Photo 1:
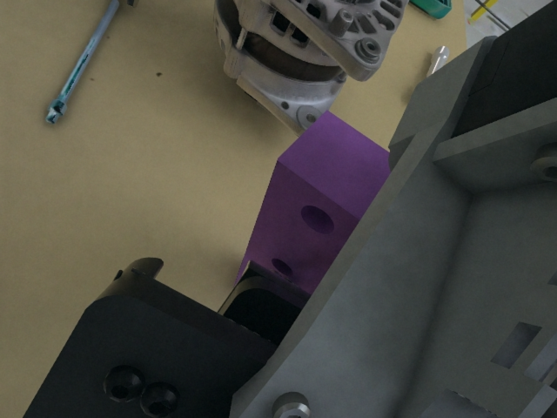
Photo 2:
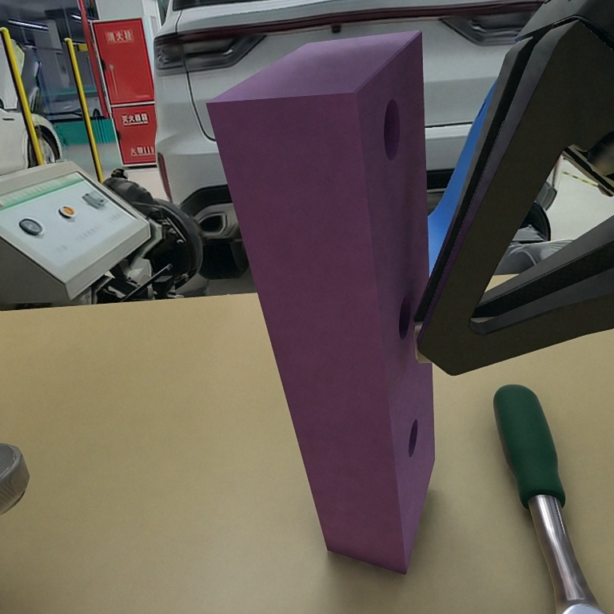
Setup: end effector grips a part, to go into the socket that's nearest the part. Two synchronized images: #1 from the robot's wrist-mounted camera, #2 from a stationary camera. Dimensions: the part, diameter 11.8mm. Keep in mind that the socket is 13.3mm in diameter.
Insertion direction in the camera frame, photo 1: [0.57, -0.65, 0.50]
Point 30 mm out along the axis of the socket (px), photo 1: (244,317)
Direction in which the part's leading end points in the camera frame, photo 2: [-0.97, 0.08, 0.24]
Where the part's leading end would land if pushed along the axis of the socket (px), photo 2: (404,341)
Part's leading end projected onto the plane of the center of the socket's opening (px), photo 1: (275,269)
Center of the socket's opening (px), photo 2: (405,317)

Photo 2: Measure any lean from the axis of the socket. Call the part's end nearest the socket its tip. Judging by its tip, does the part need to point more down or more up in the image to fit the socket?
up

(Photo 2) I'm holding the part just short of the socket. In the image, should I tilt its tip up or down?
Up

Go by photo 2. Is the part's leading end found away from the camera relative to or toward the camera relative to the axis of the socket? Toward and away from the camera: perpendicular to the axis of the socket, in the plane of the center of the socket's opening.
Away

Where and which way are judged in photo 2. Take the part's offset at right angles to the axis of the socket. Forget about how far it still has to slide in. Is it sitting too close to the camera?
No

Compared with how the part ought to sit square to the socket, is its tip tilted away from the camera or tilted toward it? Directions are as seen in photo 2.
Toward it

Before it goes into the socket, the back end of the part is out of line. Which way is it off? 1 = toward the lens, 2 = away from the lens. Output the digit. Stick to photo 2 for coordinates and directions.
2
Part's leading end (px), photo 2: (415,342)
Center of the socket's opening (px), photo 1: (282,267)
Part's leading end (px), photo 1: (272,273)
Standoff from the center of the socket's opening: 3.1 mm
